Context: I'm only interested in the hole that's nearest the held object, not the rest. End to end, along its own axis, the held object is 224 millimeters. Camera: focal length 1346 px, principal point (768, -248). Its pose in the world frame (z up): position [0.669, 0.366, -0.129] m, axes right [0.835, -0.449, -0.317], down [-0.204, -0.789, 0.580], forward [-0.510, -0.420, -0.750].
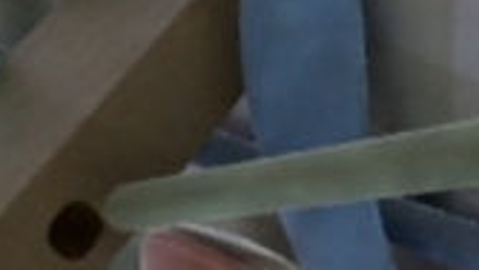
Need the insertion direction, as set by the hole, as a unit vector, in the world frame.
[-1.00, 0.00, 0.00]

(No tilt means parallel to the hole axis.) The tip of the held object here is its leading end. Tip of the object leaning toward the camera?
Yes

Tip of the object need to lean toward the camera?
No

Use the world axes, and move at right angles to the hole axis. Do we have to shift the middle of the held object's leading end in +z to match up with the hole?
Yes

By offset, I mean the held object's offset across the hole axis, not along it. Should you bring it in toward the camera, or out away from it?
In toward the camera

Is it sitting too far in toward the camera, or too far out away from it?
Too far out away from it

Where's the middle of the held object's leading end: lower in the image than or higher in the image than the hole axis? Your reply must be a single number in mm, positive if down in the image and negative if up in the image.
-2.3

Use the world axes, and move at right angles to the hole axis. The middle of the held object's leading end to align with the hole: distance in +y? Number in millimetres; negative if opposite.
0.0

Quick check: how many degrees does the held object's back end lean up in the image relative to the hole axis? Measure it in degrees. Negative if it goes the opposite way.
+4

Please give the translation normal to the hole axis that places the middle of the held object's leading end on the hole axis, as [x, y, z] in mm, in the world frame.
[0.0, 0.0, 3.0]

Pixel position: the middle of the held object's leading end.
(117, 208)

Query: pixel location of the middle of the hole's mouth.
(75, 230)

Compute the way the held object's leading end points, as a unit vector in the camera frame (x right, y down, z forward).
[-0.86, 0.25, 0.44]

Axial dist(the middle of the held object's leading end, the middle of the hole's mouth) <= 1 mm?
No

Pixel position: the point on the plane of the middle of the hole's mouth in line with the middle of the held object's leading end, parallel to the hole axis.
(93, 210)

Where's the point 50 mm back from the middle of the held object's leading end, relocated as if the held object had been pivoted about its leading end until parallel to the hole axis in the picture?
(402, 193)
